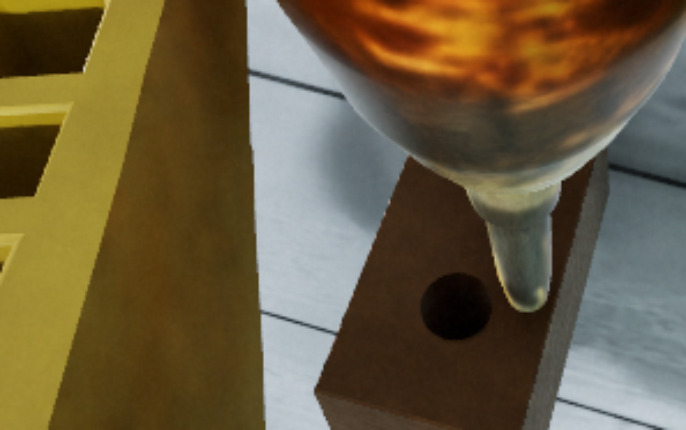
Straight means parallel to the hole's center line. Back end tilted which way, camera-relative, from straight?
Toward the camera.
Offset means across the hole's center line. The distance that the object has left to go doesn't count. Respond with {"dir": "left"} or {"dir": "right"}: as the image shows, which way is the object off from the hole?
{"dir": "right"}
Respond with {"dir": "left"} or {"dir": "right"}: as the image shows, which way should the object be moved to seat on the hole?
{"dir": "left"}
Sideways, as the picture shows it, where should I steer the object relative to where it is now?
Further left
